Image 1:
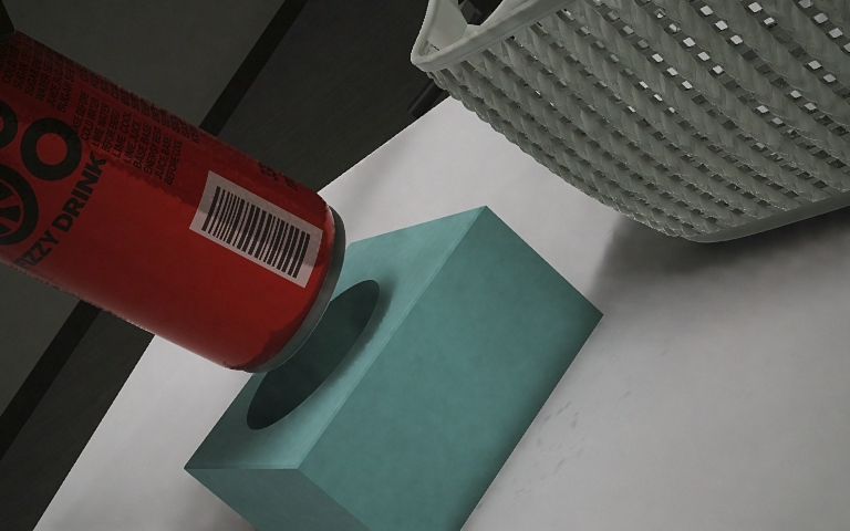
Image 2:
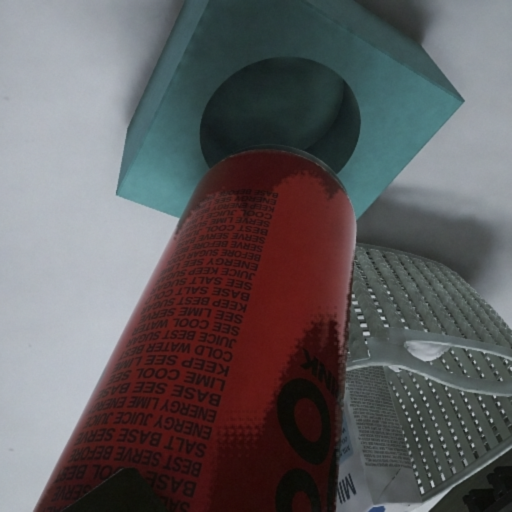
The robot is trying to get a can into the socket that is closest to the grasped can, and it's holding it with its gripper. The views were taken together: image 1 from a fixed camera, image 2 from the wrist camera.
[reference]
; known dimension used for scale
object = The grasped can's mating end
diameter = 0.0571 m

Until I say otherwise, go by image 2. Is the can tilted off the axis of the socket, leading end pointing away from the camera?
yes
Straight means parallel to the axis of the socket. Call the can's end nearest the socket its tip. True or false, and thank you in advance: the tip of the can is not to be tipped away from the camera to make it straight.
True
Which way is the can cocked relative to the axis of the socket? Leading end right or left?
right
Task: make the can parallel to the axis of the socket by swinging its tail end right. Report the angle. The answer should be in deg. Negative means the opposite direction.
15
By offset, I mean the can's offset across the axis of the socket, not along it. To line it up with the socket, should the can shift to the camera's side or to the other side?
the camera's side
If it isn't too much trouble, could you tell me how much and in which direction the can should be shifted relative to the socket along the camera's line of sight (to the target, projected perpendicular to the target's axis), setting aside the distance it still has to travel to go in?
15.9 mm toward the camera
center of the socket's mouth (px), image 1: (312, 353)
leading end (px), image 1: (293, 291)
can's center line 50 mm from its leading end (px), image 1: (146, 216)
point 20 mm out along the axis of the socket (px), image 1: (263, 311)
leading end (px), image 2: (275, 209)
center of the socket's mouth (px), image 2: (280, 136)
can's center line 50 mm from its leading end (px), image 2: (246, 314)
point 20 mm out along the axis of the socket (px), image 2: (288, 168)
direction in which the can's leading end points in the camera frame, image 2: [0.19, -0.66, 0.73]
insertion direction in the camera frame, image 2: [-0.09, -0.70, 0.70]
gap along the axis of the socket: 20.3 mm
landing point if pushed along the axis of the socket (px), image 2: (269, 175)
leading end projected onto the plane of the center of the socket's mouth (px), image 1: (344, 336)
